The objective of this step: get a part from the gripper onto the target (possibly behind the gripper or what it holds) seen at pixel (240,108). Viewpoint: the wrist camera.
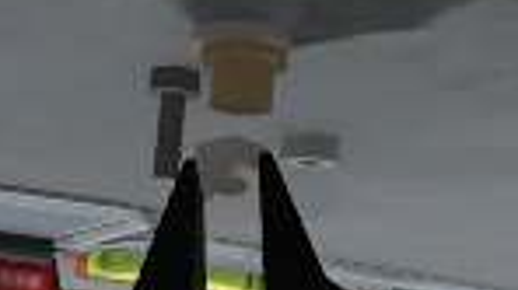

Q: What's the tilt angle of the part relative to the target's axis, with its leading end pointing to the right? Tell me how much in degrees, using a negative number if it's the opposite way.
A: -5.6
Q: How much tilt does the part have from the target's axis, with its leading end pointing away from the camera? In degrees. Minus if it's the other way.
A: 20.7
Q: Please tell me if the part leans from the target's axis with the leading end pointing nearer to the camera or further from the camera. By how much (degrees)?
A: further, 20.7°
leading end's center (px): x=229, y=157
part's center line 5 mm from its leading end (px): x=230, y=186
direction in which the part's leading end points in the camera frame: [-0.03, -0.69, 0.72]
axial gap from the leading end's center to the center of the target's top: 7.2 mm
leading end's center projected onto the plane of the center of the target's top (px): x=232, y=112
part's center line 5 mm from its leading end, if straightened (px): x=227, y=190
